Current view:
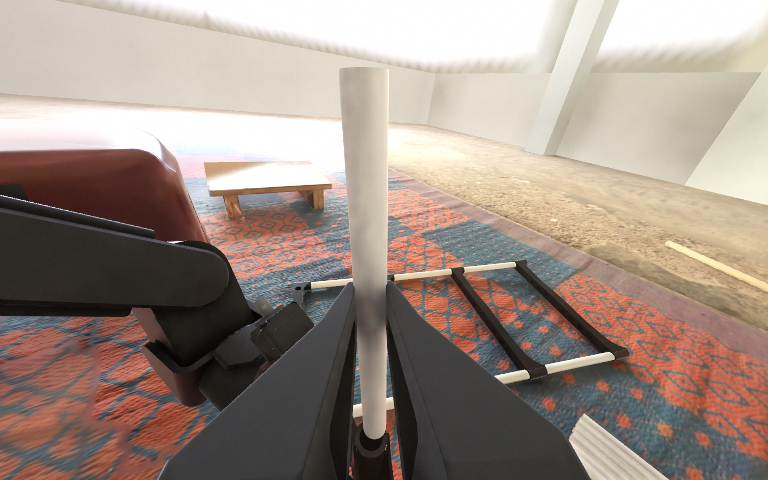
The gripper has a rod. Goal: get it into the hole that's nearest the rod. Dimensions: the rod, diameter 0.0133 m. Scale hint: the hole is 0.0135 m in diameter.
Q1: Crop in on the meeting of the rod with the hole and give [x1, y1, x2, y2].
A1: [300, 360, 420, 480]
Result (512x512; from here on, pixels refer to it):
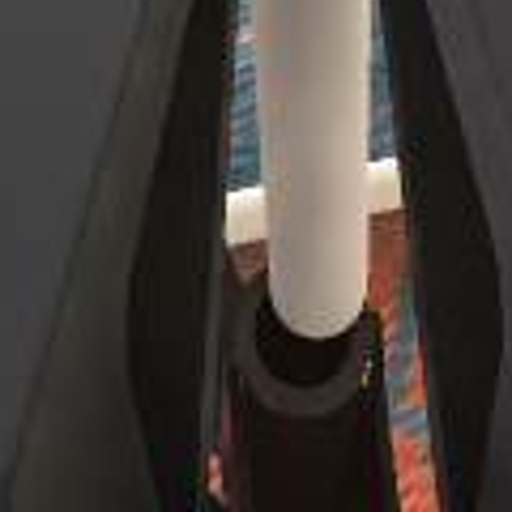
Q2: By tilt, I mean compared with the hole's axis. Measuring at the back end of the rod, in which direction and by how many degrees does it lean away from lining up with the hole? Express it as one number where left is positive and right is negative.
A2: +6°
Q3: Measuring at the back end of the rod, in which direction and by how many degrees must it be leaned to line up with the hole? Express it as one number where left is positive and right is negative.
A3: -6°
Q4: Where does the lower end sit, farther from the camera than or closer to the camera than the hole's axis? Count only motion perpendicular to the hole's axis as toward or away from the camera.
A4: farther
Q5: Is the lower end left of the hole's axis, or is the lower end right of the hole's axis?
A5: right
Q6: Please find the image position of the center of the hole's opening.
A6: [303, 329]
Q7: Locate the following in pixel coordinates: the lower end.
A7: [319, 282]
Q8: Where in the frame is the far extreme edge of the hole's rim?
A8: [312, 274]
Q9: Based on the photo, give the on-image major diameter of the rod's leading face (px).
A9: 107
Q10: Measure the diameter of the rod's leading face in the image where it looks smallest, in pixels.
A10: 96
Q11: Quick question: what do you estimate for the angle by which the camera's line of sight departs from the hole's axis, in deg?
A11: 24
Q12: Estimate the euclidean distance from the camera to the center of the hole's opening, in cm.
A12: 18.9 cm
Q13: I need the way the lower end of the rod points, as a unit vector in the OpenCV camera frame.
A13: [0.00, 0.88, 0.48]
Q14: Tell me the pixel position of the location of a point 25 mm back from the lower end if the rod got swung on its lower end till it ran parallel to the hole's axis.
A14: [337, 180]
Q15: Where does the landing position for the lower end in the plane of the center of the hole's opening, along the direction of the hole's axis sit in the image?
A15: [317, 293]
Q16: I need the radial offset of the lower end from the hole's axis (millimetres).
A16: 5
